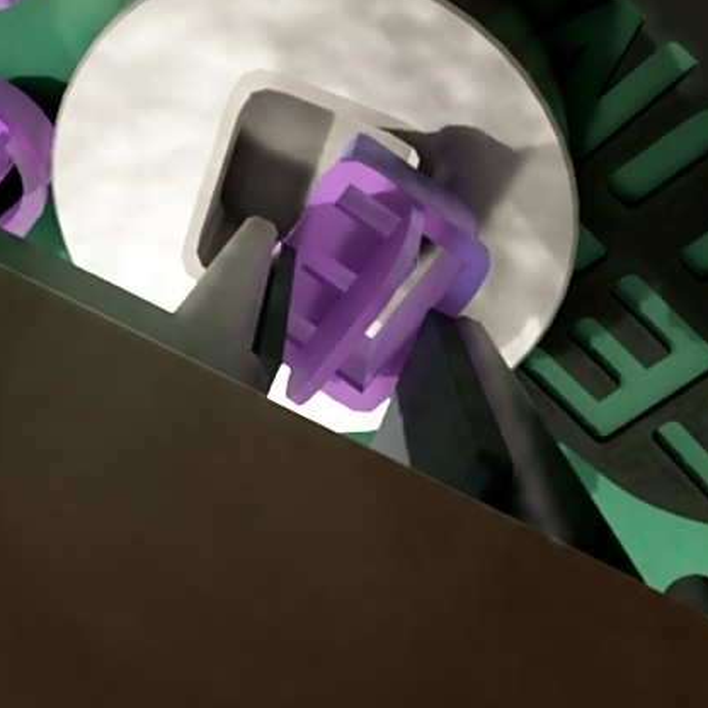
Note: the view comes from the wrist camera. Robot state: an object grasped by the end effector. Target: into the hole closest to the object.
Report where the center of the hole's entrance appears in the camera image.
[301, 208]
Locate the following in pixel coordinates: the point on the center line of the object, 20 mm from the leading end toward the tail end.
[347, 332]
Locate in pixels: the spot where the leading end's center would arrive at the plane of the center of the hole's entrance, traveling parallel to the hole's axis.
[369, 225]
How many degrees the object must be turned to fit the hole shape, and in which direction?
13.7° counterclockwise
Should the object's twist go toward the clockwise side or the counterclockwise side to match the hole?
counterclockwise
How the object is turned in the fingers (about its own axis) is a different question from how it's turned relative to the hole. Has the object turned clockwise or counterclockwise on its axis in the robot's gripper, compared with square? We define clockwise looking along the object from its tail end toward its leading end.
Clockwise
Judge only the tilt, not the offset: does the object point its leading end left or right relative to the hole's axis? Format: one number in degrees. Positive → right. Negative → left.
+1.0
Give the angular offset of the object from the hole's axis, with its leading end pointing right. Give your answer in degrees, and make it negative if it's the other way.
+1.0
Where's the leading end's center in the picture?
[366, 241]
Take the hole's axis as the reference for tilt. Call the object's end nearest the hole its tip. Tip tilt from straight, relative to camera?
4.2° away from the camera.
